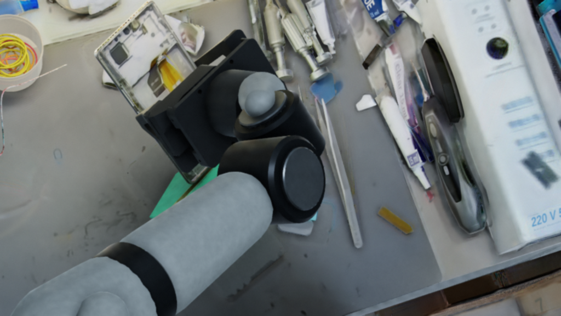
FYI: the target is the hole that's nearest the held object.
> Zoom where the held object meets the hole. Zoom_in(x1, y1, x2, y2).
zoom_in(60, 0, 310, 250)
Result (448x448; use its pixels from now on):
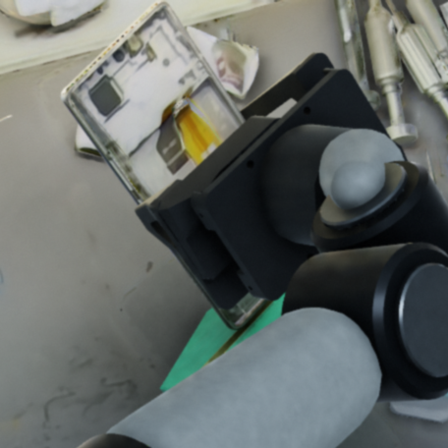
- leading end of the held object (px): [279, 286]
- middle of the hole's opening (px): [252, 318]
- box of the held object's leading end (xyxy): [236, 242, 321, 332]
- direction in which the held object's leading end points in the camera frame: [0.49, 0.73, 0.47]
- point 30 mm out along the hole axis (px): [216, 277]
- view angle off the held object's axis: 64 degrees
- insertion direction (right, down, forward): [0.61, 0.71, 0.35]
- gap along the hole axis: 2.8 mm
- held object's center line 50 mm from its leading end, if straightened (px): [219, 218]
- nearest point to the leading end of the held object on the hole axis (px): [249, 314]
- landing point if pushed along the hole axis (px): [282, 290]
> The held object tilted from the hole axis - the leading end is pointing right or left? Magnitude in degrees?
left, 5 degrees
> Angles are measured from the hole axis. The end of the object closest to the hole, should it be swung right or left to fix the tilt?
It should be swung right.
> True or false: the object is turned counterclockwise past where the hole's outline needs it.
True
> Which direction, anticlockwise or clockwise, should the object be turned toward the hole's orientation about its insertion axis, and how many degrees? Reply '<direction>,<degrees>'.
clockwise,5
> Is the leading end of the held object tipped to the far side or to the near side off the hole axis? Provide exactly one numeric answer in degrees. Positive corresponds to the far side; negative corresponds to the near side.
+8
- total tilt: 10 degrees
